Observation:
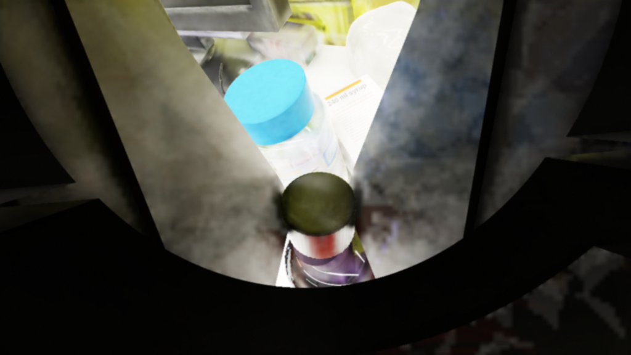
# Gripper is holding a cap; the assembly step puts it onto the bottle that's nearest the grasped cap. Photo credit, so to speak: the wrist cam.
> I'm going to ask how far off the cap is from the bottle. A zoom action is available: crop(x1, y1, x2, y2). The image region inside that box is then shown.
crop(250, 170, 380, 300)
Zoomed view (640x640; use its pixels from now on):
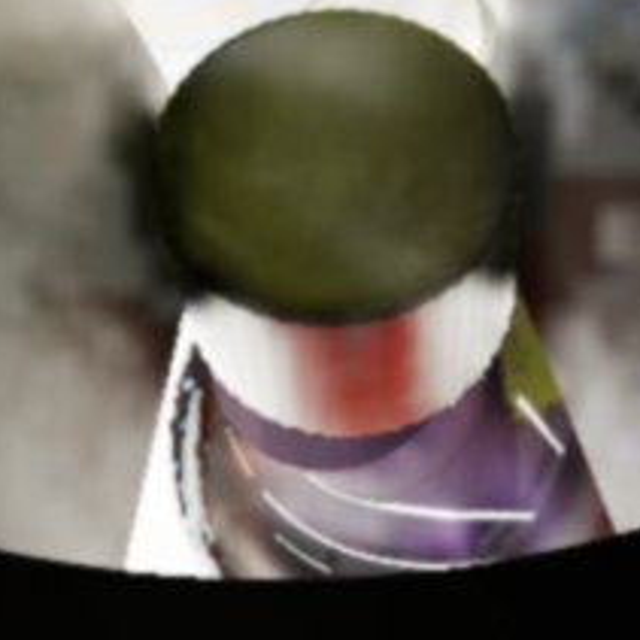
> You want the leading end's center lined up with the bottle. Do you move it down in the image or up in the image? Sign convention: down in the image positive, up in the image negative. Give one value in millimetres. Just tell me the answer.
2.9
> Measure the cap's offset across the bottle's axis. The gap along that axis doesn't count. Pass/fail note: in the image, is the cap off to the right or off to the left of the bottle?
Off to the right
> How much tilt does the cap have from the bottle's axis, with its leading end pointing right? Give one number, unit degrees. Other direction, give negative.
-12
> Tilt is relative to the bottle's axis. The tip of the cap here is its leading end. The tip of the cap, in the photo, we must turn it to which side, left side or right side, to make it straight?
right
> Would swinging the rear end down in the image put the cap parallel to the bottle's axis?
Yes
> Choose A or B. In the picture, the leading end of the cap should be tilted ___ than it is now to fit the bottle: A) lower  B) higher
B
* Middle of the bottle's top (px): (330, 338)
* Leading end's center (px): (348, 278)
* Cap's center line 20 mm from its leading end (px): (334, 146)
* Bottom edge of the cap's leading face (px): (349, 441)
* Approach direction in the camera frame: [0.27, 0.48, 0.84]
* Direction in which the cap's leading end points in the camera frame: [0.07, 0.62, 0.79]
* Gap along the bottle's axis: 6.7 mm
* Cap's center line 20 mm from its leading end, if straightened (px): (276, 187)
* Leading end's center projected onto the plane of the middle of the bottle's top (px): (368, 302)
